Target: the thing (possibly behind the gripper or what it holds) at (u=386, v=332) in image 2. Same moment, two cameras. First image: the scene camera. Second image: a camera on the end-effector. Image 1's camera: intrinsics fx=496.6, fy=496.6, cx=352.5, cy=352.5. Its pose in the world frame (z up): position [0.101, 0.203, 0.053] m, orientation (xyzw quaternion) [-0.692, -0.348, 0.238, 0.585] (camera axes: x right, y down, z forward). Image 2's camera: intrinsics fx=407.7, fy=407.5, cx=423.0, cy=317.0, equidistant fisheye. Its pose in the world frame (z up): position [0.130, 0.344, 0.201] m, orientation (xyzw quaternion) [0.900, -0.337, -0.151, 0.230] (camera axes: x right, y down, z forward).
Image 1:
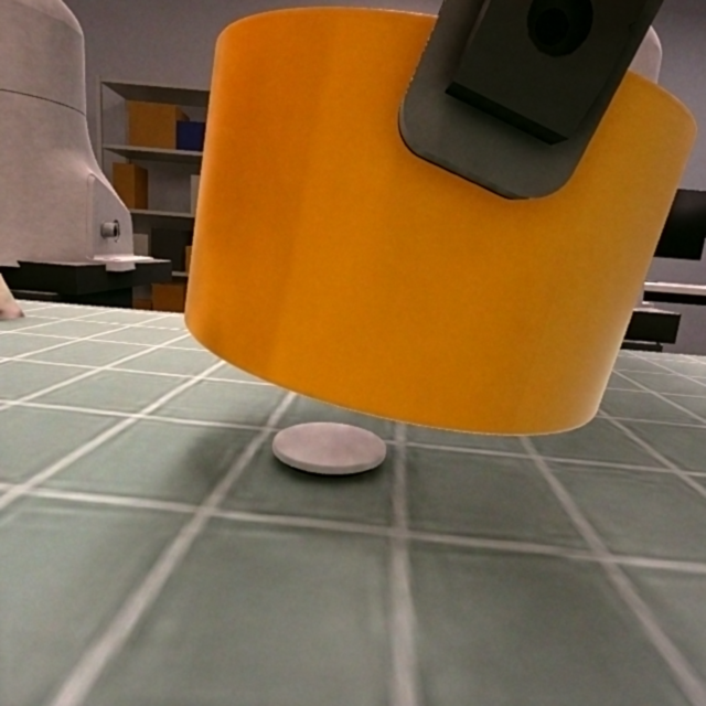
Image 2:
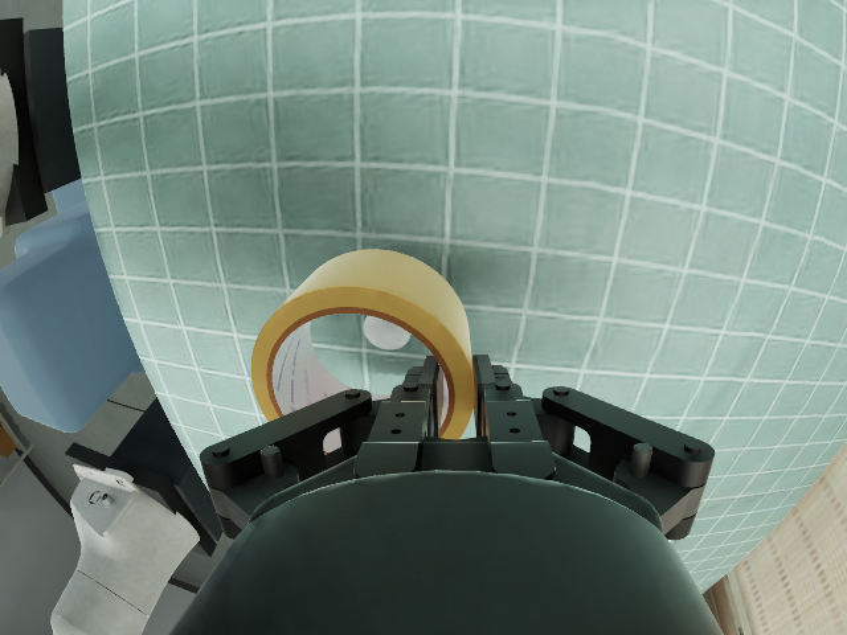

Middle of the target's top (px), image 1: x=330, y=434
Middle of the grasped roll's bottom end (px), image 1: x=388, y=347
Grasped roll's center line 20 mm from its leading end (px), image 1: x=407, y=265
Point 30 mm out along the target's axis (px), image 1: x=338, y=317
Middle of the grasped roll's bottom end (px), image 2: x=377, y=337
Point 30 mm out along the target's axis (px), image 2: x=375, y=363
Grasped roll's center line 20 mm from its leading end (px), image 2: x=371, y=356
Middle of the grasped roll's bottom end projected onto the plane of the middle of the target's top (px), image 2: x=386, y=313
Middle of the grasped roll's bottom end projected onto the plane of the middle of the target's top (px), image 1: x=379, y=440
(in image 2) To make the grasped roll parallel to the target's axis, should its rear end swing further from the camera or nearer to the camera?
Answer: Further
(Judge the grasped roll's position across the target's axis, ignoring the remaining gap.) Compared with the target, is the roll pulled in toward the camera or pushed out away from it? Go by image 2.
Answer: Pulled in
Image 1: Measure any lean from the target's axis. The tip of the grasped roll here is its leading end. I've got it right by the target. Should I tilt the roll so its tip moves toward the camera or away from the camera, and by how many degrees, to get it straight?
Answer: Tip toward the camera, 3°
